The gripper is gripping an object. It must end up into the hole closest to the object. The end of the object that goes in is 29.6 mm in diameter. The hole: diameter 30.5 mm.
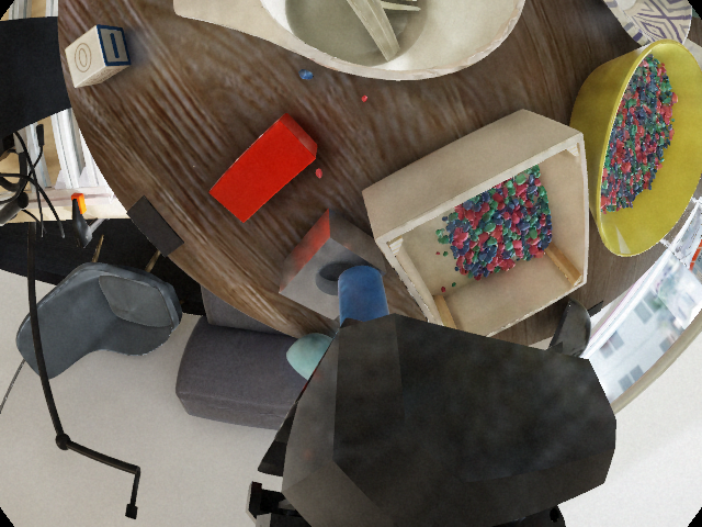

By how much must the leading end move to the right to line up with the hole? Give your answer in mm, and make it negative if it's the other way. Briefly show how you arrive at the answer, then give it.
Leading end at (360,281), hole at (338,279)
Gap along the axis ≈ 1.1 mm
Pushed straight in, it lands at (359,280)
Its miss has a component of 21.3 px to the right
Scale that way ≈ 1.51 px/mm
Offset = 21.3 / 1.51 = 14.1 mm
Answer: -14.1
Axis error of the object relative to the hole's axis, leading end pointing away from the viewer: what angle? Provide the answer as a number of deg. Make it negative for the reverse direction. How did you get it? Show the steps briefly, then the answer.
If it were straight, the object would be seen about 42° from end-on
It's seen about 45° from end-on
Its tail end leans 45 - 42 = 3° away from the viewer, so its leading end points toward the viewer
Answer: -3
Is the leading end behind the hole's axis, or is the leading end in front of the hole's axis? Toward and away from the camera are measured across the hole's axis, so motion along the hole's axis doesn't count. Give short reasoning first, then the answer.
Leading end at (360,281), hole at (338,279)
Gap along the axis ≈ 1.1 mm
Pushed straight in, it lands at (359,280)
Its miss has a component of 3.7 px away from the viewer
Scale that way ≈ 1.13 px/mm
Offset = 3.7 / 1.13 = 3.3 mm
Answer: behind
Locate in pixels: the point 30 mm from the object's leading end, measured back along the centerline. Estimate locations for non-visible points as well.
(364,317)
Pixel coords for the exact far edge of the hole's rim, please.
(340,295)
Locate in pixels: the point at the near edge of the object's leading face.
(358,264)
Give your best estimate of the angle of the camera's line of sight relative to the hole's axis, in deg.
41°
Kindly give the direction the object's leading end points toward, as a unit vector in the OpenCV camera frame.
[-0.07, -0.66, 0.75]
